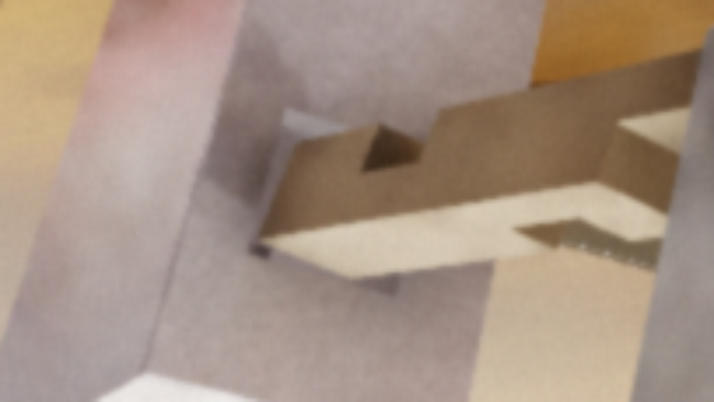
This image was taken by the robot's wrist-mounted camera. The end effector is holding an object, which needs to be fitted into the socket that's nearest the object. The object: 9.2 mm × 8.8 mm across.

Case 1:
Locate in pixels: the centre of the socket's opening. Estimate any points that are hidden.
(340, 202)
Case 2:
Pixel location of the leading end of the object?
(323, 210)
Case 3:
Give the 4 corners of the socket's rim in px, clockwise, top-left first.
(285, 107), (427, 154), (396, 297), (246, 253)
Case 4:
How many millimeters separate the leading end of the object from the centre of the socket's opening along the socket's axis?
2 mm
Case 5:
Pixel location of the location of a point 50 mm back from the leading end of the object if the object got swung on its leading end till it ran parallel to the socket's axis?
(640, 17)
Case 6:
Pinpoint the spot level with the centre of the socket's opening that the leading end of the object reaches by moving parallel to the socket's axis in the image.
(312, 217)
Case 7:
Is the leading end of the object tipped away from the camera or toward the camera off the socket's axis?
Away
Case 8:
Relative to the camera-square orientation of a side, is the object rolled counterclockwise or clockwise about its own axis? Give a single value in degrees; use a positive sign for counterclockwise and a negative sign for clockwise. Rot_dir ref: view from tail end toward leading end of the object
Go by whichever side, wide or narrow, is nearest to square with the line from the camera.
-31
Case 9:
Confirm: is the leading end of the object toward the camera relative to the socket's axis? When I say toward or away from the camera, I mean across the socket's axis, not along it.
Yes
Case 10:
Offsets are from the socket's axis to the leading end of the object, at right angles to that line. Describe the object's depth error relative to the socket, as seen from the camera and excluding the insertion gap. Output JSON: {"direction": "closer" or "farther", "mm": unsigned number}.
{"direction": "closer", "mm": 3}
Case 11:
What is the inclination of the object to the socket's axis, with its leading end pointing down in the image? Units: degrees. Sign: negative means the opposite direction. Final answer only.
-10
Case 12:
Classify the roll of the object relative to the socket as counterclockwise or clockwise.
Clockwise
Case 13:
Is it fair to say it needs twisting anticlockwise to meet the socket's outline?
Yes
